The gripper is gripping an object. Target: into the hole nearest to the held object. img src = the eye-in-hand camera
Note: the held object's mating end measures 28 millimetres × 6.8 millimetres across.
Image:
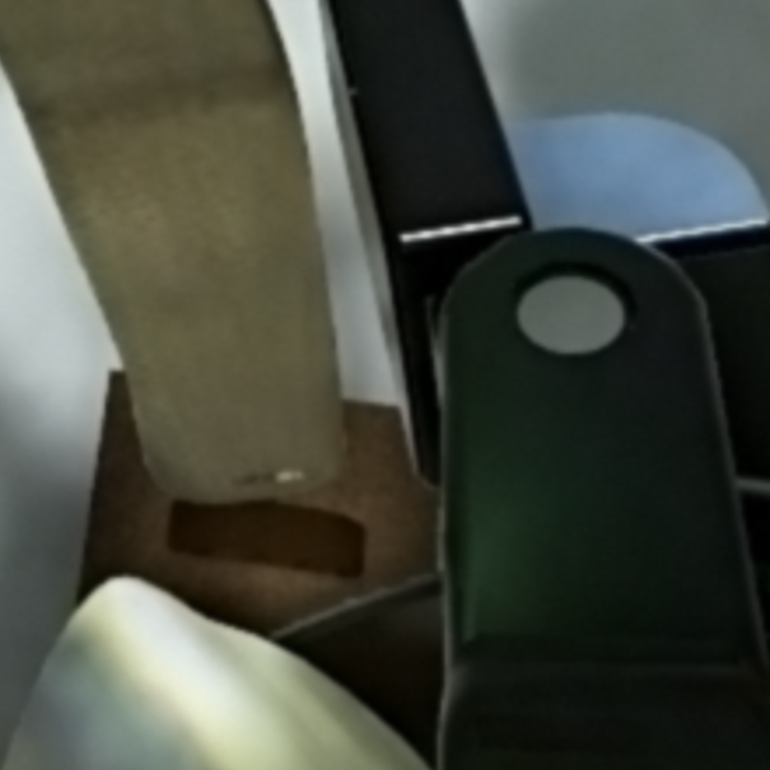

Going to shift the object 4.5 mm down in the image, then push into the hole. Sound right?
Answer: Not yet. Tilt the object's top 5 degrees right and 5 degrees up in the image, pivoting on its leading end. Roll it 14 degrees clockwise, as seen from its top. Then make that move, and push it straight in.
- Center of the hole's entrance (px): (266, 532)
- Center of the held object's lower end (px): (259, 481)
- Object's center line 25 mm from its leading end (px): (248, 449)
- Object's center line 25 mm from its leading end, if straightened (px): (262, 434)
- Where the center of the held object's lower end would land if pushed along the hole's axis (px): (258, 505)
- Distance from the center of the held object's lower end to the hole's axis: 4.6 mm
